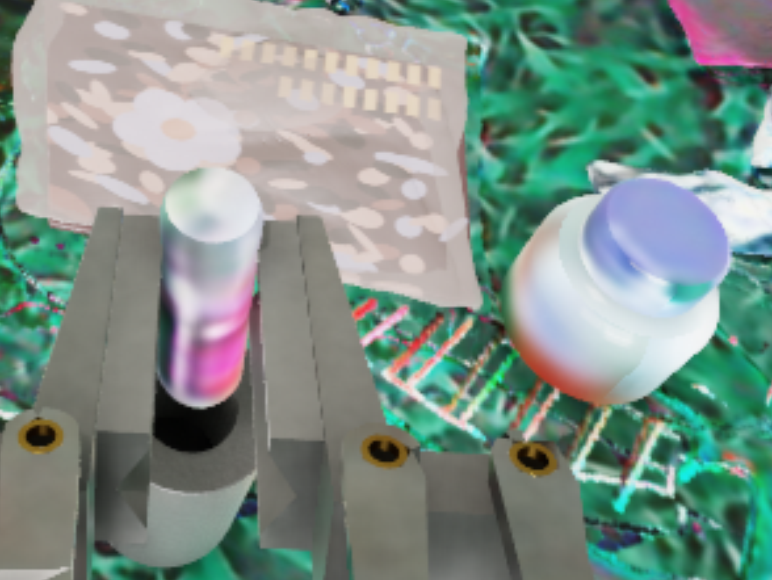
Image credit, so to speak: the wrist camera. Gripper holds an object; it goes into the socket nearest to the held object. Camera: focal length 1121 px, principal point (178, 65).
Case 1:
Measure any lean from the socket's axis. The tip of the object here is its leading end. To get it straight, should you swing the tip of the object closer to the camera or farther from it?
farther
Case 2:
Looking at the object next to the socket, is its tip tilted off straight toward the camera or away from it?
Its tip is tilted off toward the camera.
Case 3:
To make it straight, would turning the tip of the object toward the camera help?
No
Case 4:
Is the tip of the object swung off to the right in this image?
Yes.
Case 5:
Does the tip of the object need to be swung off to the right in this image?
No.
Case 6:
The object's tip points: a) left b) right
b
